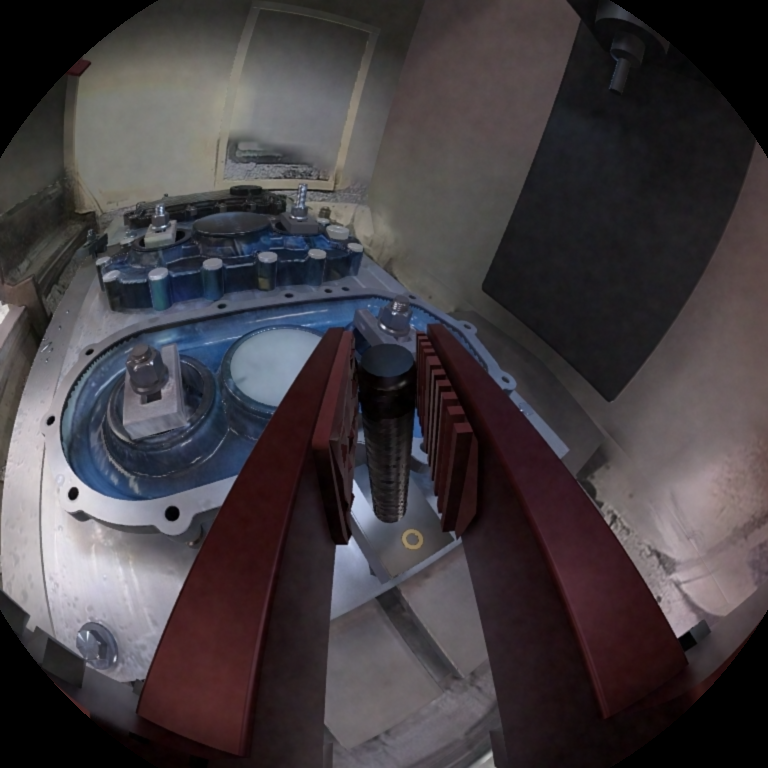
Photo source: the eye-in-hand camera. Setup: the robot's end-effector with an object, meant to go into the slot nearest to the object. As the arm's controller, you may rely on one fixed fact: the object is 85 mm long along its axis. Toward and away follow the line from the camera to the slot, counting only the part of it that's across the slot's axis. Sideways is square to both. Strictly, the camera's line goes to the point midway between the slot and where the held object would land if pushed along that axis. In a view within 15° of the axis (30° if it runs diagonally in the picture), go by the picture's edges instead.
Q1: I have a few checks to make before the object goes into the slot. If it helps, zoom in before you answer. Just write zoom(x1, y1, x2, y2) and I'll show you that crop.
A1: zoom(230, 370, 510, 650)
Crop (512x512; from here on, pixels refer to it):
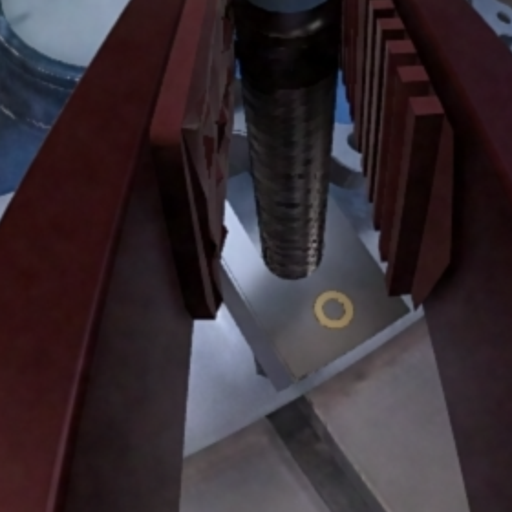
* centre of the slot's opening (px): (263, 199)
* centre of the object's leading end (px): (292, 252)
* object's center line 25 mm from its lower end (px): (291, 205)
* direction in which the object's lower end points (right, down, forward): [0.02, 0.73, 0.69]
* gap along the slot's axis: 14.7 mm
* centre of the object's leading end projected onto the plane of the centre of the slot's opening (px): (278, 273)

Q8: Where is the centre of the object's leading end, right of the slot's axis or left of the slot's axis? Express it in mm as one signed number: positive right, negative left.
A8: 13.5

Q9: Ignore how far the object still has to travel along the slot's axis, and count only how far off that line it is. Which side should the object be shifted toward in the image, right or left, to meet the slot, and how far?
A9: Left, 13.5 mm

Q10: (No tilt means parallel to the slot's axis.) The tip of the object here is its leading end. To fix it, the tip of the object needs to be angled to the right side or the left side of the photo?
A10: It needs to be angled to the left side.

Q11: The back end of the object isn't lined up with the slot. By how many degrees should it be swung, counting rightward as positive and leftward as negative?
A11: +13°

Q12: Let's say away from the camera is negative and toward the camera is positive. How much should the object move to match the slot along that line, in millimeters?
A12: -18.3 mm
